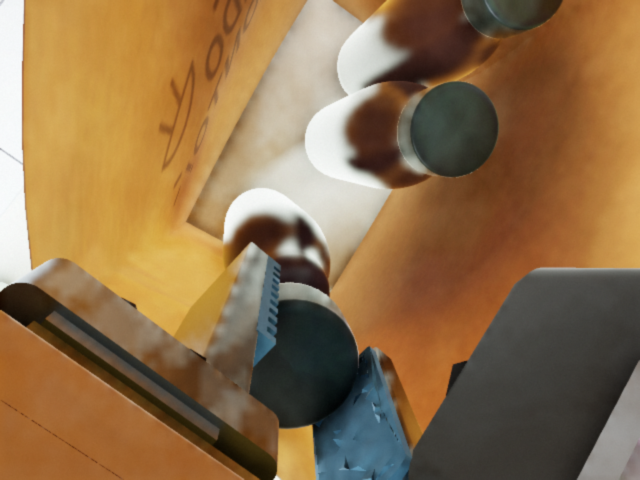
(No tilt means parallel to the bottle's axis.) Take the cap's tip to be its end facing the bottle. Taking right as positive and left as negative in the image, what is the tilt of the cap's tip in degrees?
3°
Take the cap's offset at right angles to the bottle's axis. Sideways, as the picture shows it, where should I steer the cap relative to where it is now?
Further right
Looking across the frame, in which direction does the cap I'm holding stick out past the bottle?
To the left.
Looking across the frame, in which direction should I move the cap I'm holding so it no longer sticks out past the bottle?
To the right.
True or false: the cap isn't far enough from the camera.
True
